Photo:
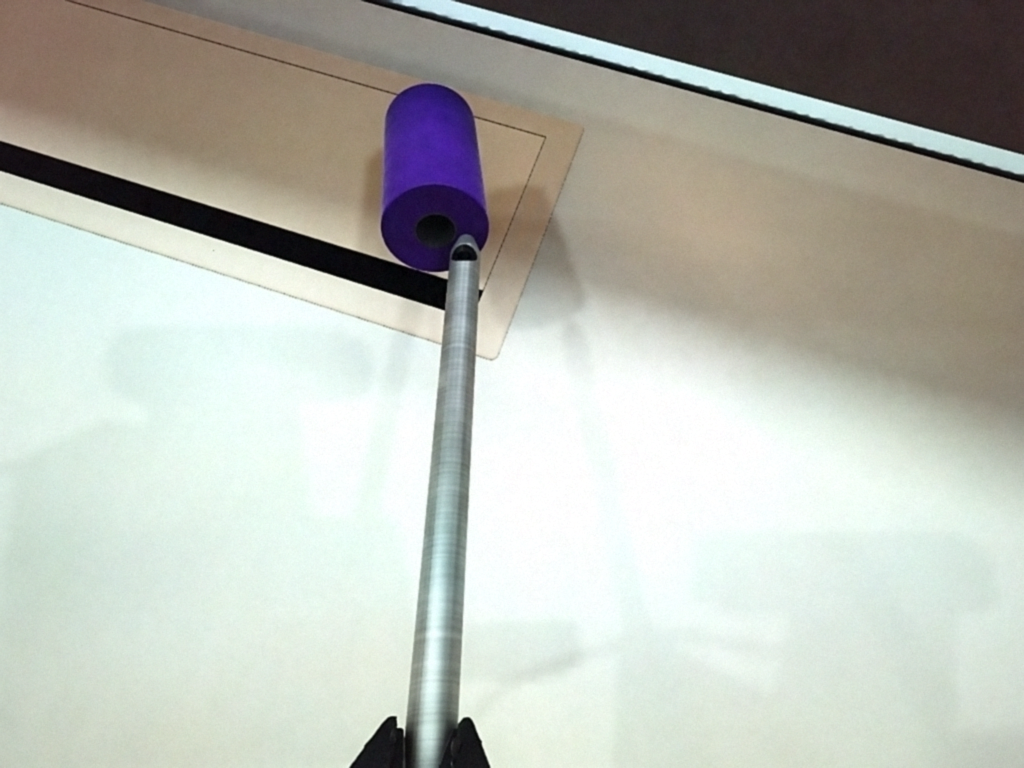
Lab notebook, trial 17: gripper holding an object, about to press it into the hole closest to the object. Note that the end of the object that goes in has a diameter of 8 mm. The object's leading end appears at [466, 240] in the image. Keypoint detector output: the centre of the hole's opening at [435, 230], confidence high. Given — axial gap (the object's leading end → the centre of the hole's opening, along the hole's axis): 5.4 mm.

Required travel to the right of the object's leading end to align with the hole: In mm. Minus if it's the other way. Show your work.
Leading end at [466, 240], hole at [435, 230]
Gap along the axis ≈ 5.4 mm
Pushed straight in, it lands at [465, 228]
Its miss has a component of 29.8 px to the right
Scale that way ≈ 3.67 px/mm
Offset = 29.8 / 3.67 = 8.1 mm
=> -8.1

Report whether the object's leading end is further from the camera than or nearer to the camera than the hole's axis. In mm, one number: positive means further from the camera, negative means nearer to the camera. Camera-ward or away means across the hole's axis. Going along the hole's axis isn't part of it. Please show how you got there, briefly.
Leading end at [466, 240], hole at [435, 230]
Gap along the axis ≈ 5.4 mm
Pushed straight in, it lands at [465, 228]
Its miss has a component of 0.8 px nearer to the camera
Scale that way ≈ 3.04 px/mm
Offset = 0.8 / 3.04 = 0.3 mm
=> -0.3

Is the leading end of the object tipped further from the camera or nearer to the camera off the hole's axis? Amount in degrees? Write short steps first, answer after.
Leading end at [466, 240]
50 mm back along its center line: [456, 382]
If it were straight, that would be at [480, 380]
The difference has a component of 1.3 px further from the camera
At about 2.99 px/mm, that's 1.3 / 2.99 = 0.4 mm
Its rear end leans asin(0.4 / 50) = 0° that way
=> 0°
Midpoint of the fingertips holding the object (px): [431, 747]
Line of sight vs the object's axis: 38°
